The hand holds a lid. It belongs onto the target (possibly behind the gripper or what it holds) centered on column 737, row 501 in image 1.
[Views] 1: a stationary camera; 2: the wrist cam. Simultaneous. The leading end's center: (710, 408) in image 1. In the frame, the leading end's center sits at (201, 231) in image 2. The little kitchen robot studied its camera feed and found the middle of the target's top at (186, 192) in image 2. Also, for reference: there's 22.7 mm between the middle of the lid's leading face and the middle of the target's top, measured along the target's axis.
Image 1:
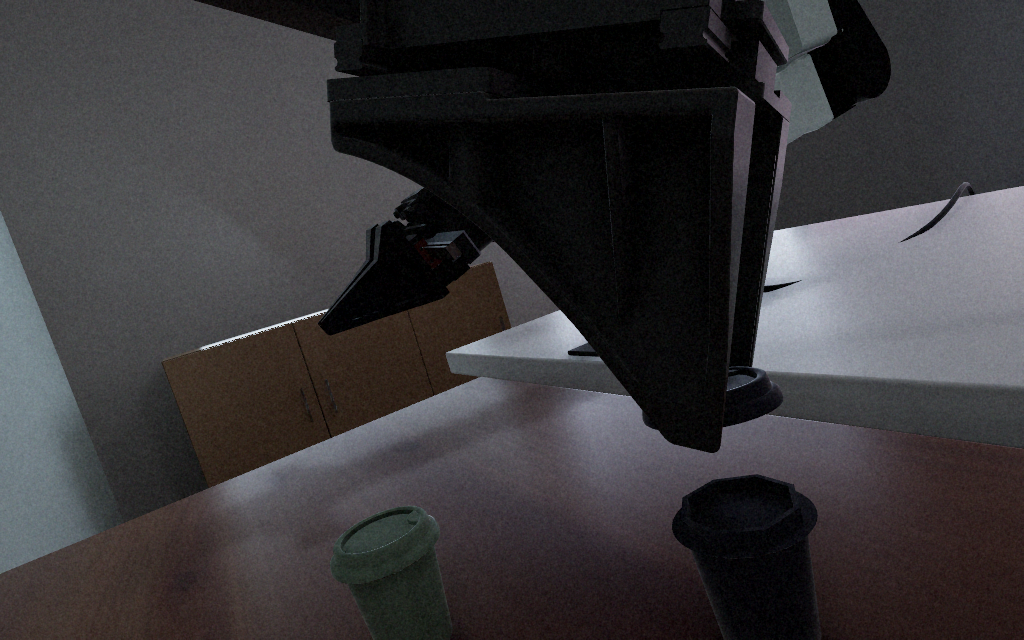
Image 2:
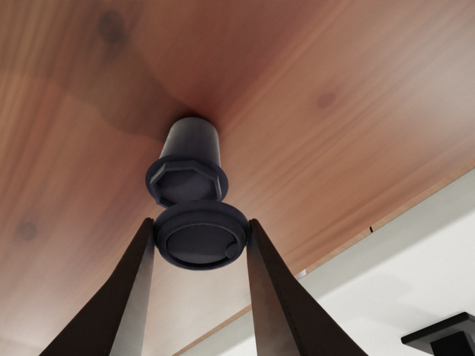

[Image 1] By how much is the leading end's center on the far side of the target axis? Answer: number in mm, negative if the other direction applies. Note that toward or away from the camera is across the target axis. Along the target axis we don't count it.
+9

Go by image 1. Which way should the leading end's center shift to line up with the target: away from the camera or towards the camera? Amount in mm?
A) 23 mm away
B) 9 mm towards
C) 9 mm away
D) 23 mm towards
B

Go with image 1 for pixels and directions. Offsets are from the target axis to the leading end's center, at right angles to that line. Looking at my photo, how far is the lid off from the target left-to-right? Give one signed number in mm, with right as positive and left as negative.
-1 mm

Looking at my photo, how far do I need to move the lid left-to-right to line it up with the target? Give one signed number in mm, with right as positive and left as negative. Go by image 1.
+1 mm

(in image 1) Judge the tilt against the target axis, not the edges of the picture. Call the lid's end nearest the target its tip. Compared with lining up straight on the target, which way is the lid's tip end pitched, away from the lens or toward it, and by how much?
Toward the lens, 4°

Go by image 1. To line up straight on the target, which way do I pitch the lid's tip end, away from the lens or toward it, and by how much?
Away from the lens, 4°

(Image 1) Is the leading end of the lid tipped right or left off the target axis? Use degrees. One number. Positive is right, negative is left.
-1

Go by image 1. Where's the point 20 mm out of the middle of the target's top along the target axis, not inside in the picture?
(719, 429)

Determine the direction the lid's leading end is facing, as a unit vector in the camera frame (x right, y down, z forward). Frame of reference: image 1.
[0.24, 0.97, 0.06]

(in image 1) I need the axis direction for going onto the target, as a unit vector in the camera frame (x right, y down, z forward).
[0.28, 0.95, 0.13]

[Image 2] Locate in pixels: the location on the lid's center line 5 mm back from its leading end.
(201, 242)

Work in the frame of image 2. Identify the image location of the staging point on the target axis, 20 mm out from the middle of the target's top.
(181, 230)

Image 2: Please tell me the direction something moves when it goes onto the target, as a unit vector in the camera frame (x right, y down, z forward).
[0.00, -0.69, 0.72]

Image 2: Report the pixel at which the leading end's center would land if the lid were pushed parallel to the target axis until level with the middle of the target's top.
(205, 188)

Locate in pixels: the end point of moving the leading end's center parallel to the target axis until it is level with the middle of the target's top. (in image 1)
(730, 486)

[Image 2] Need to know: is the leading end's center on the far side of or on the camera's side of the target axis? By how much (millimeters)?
4 mm to the camera's side

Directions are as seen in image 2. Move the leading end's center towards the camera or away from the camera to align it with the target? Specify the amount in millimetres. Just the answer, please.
4 mm away
